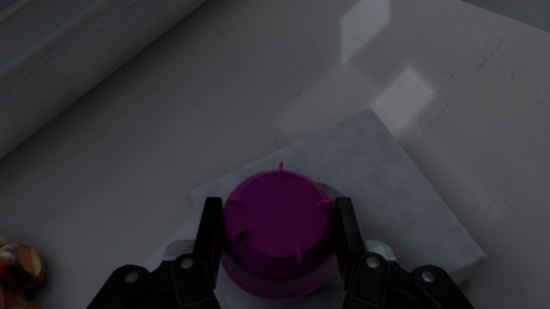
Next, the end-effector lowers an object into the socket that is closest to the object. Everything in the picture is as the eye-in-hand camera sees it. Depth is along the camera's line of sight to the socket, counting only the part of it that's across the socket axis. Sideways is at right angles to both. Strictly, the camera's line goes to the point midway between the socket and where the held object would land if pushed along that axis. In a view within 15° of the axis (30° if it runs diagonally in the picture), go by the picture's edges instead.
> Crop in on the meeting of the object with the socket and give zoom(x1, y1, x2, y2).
zoom(150, 19, 440, 309)
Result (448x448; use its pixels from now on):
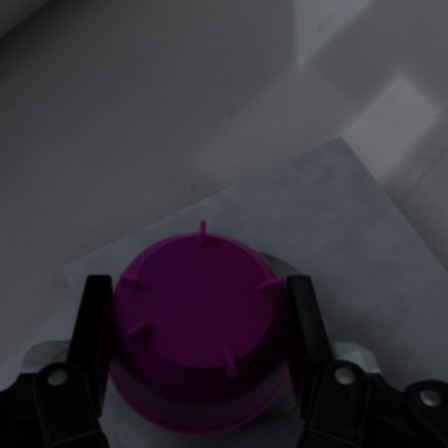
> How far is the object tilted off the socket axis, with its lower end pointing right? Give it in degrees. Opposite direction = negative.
-12
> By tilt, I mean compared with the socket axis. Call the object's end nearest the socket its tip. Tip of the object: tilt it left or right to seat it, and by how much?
Right by 12°
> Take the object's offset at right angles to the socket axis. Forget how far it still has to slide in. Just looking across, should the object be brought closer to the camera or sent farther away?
farther away
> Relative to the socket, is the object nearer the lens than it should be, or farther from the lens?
Nearer
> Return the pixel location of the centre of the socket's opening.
(232, 332)
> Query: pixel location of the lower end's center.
(197, 338)
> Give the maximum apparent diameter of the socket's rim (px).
187 px
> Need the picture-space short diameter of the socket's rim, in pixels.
177 px
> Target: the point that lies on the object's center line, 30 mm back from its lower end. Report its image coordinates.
(201, 300)
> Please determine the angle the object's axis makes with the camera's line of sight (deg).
20°
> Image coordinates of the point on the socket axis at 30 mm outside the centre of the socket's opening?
(219, 296)
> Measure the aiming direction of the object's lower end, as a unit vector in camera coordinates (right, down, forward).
[-0.03, 0.54, 0.84]
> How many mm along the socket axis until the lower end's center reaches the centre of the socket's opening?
13.6 mm
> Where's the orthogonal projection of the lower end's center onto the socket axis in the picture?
(227, 317)
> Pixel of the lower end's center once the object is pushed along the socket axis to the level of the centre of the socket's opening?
(205, 352)
